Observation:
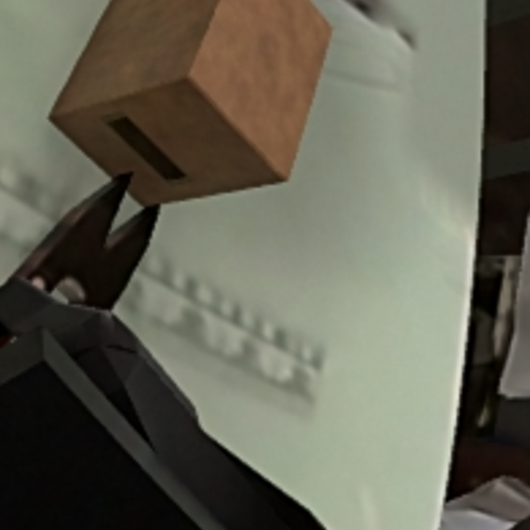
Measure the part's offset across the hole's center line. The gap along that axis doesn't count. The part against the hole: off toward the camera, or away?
away

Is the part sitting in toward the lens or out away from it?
out

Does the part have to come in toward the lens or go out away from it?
in

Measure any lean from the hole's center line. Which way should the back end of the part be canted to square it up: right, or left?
It should be canted right.

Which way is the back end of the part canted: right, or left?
It's canted left.

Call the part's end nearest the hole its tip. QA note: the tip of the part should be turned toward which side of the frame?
Left

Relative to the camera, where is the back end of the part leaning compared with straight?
Toward the camera
